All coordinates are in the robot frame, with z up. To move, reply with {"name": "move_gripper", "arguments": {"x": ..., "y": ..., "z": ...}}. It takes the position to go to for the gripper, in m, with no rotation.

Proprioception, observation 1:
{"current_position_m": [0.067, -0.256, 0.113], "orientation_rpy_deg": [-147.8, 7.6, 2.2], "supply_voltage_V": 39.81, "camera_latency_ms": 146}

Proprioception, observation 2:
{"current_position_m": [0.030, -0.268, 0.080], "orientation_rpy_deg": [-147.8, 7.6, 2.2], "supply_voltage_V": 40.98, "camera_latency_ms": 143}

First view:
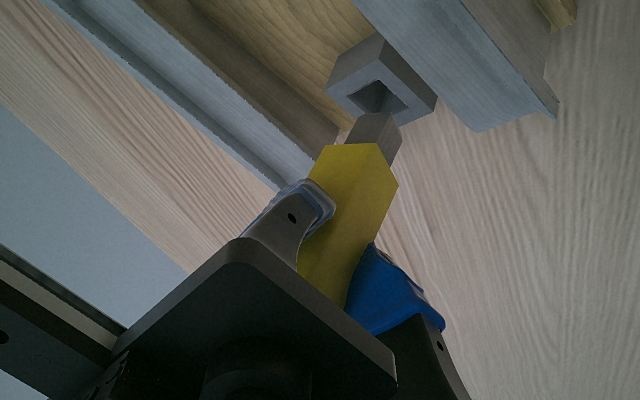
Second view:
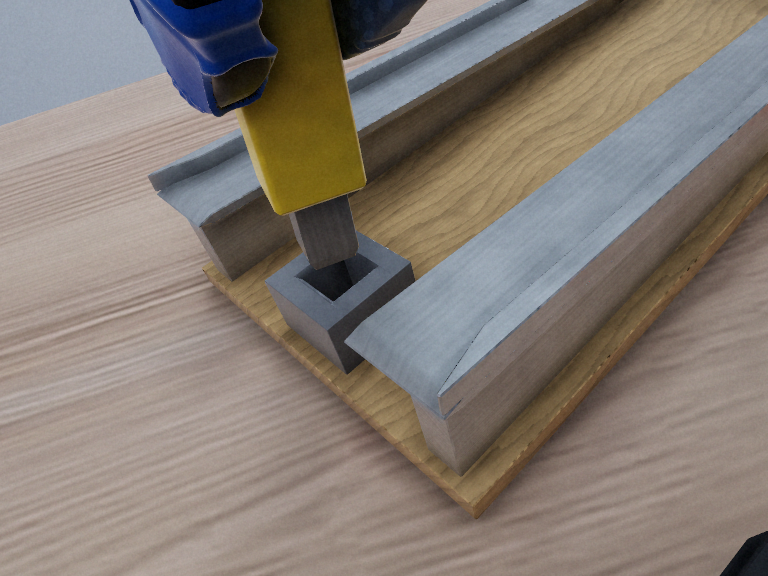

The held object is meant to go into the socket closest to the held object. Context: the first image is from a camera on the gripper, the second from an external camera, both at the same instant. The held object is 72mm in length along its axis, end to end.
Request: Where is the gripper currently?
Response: [0.030, -0.268, 0.080]

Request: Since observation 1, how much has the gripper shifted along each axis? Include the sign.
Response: [-0.037, -0.012, -0.033]

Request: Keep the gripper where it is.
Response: {"name": "move_gripper", "arguments": {"x": 0.030, "y": -0.268, "z": 0.080}}

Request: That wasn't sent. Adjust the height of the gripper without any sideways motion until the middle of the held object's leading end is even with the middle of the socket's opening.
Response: {"name": "move_gripper", "arguments": {"x": 0.030, "y": -0.268, "z": 0.069}}
